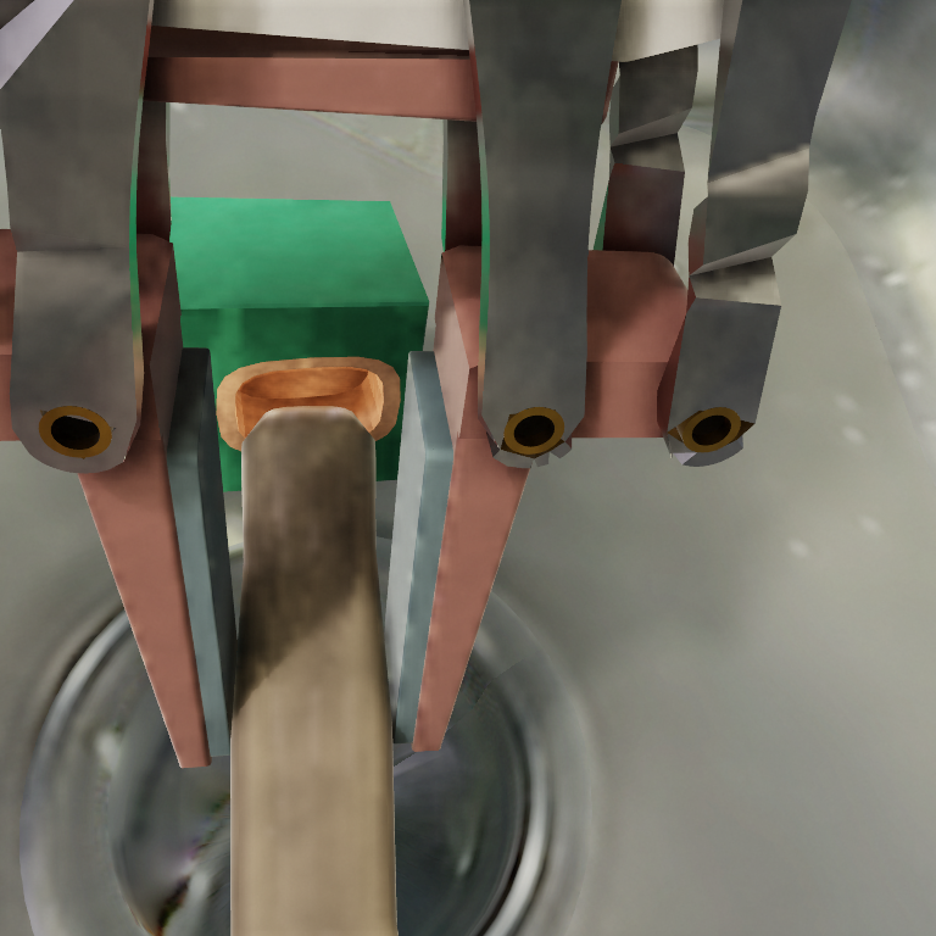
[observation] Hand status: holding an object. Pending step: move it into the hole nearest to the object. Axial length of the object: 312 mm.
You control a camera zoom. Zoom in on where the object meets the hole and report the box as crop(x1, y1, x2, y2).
crop(40, 280, 560, 800)
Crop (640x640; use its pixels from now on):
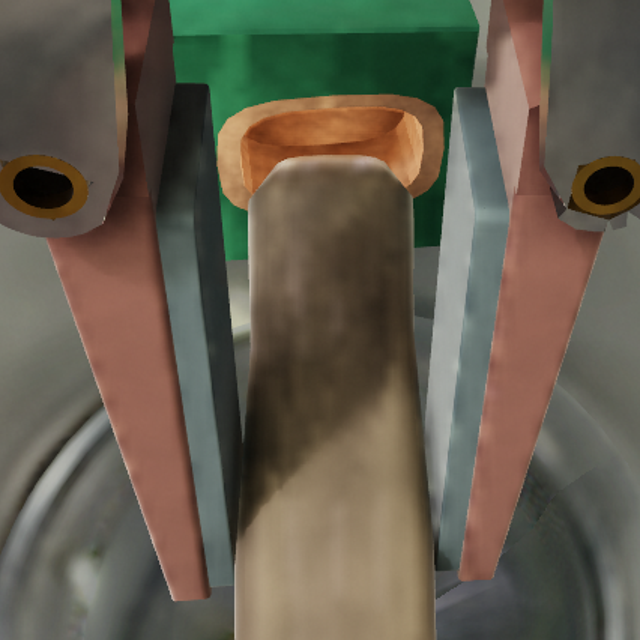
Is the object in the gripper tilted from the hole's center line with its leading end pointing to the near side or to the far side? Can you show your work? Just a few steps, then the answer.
If it were straight, the object would be seen about 41° from end-on
It's seen about 43° from end-on
Its tail end leans 43 - 41 = 2° to the far side, so its leading end points to the near side
Answer: Near side
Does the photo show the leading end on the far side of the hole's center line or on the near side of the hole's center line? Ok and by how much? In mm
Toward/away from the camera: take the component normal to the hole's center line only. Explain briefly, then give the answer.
Leading end at (332, 177), hole at (333, 156)
Gap along the axis ≈ 1.5 mm
Pushed straight in, it lands at (330, 171)
Its miss has a component of 13.6 px to the far side
Scale that way ≈ 4.84 px/mm
Offset = 13.6 / 4.84 = 2.8 mm
Answer: Far side, 2.8 mm
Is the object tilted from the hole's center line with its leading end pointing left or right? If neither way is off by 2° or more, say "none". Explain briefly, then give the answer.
Leading end at (332, 177)
50 mm back along its center line: (336, 450)
If it were straight, that would be at (381, 435)
The difference has a component of 47.8 px left
At about 8.06 px/mm, that's 47.8 / 8.06 = 5.9 mm
Its tail end leans asin(5.9 / 50) = 7° that way, so its leading end points right
Answer: Right
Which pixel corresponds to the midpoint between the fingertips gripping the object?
(335, 504)
